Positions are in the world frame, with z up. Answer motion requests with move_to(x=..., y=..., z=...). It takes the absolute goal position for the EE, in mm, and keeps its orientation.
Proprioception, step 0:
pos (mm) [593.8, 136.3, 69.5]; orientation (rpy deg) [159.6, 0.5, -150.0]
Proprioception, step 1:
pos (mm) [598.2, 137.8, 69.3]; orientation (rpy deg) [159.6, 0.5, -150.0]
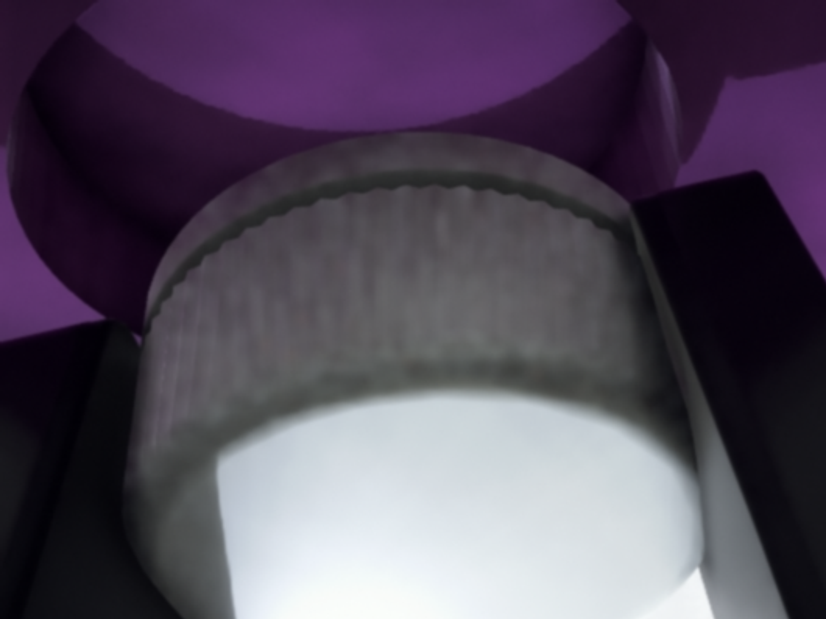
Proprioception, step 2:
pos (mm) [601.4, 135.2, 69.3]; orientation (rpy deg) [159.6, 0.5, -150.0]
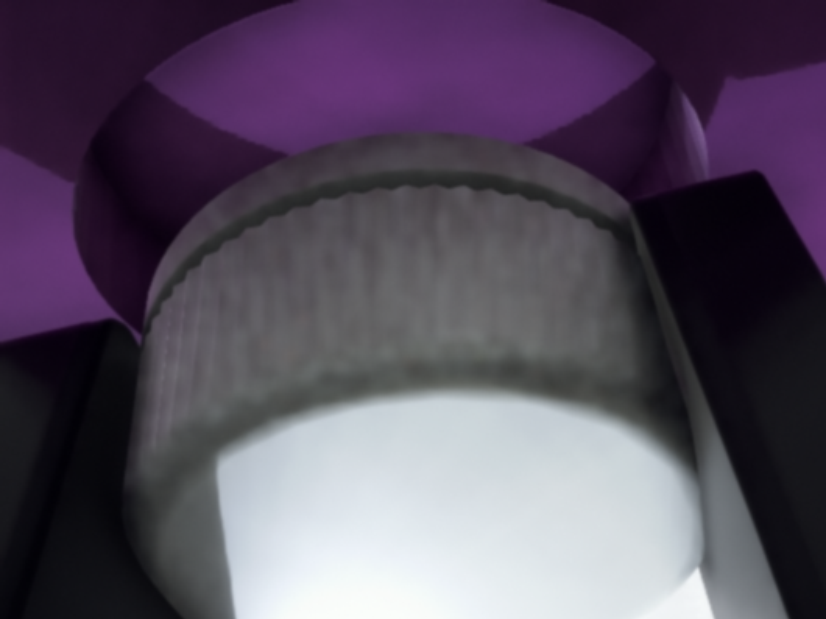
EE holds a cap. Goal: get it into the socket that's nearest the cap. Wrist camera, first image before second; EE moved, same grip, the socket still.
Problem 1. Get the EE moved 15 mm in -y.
move_to(x=601.4, y=120.2, z=69.3)
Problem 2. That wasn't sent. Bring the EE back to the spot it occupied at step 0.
move_to(x=593.8, y=136.3, z=69.5)
